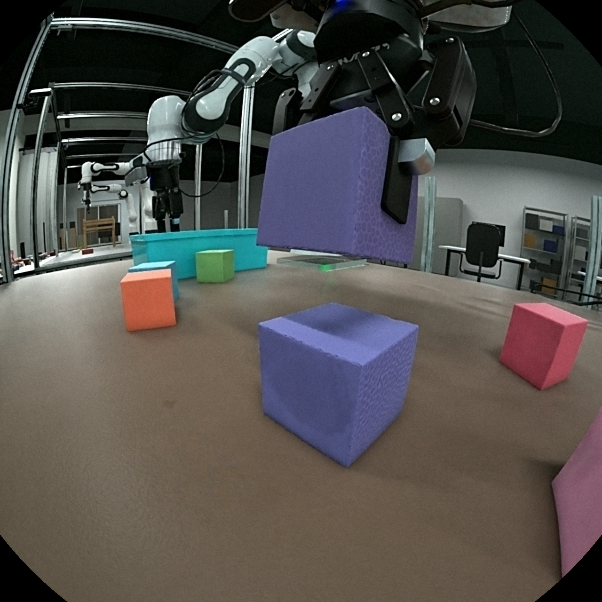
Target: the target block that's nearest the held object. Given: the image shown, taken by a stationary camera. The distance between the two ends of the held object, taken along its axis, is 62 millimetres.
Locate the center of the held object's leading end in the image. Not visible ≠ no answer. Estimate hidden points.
(336, 254)
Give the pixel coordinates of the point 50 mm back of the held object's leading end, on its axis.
(345, 161)
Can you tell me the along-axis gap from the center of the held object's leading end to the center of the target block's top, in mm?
34 mm
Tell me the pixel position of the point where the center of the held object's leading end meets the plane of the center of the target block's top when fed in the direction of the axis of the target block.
(332, 317)
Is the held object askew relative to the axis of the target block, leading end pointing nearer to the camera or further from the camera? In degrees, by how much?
nearer, 6°
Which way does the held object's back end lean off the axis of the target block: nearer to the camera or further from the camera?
further
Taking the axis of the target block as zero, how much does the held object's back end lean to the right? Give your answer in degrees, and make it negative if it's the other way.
+4
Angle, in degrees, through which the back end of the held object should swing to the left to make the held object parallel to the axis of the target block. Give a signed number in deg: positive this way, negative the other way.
+4
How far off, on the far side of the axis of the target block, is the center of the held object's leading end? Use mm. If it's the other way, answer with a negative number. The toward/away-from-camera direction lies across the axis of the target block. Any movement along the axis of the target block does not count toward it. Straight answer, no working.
+9
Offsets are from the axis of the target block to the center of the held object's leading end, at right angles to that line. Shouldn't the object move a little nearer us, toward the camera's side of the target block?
Yes
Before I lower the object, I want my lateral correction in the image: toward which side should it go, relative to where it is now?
The right.
